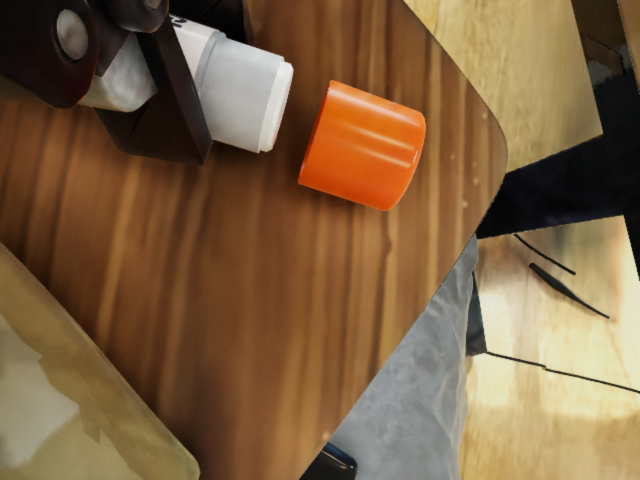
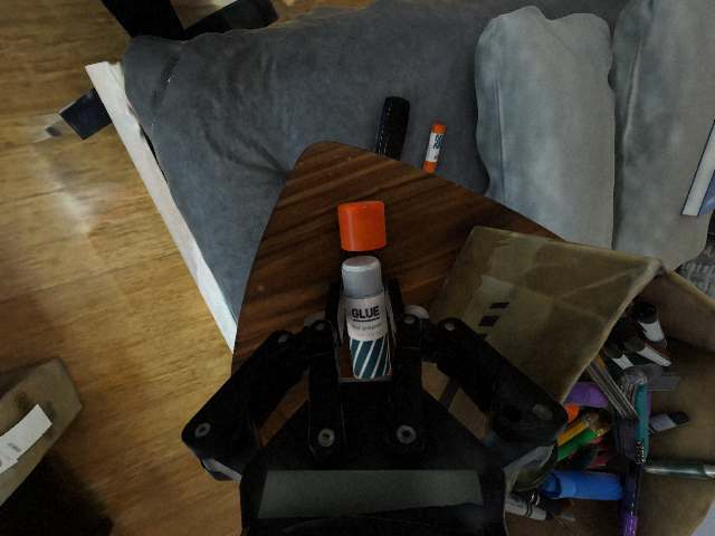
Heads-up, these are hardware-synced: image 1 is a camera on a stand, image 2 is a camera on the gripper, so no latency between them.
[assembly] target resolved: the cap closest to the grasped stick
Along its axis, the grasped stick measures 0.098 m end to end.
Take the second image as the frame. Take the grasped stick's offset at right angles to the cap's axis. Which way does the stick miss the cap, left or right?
left
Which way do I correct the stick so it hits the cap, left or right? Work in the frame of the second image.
right
